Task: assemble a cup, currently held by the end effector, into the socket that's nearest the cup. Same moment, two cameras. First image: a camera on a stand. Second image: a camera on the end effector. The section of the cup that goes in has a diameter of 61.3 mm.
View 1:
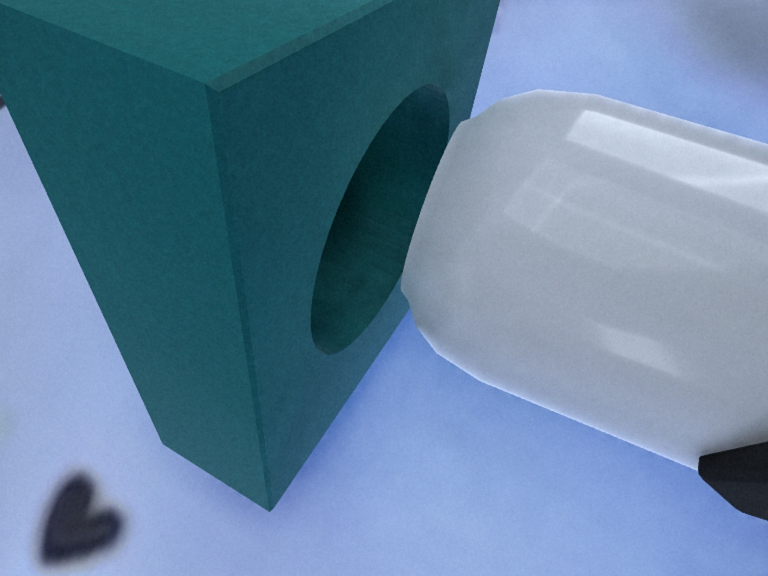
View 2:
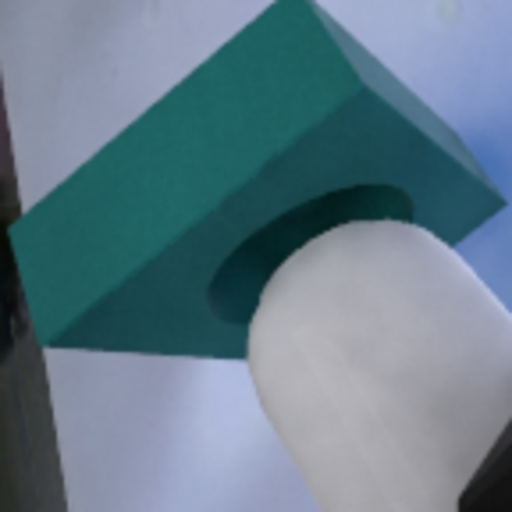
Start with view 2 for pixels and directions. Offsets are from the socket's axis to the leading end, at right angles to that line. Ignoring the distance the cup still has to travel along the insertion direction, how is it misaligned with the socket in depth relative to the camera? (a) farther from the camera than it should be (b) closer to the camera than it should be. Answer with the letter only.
b
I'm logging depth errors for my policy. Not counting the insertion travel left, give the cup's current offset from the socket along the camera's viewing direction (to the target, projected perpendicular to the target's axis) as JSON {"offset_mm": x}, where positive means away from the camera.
{"offset_mm": -8.1}
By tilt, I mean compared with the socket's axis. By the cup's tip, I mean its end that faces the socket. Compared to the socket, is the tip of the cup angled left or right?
Left.
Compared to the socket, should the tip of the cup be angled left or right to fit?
Right.
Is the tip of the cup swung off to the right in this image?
No.
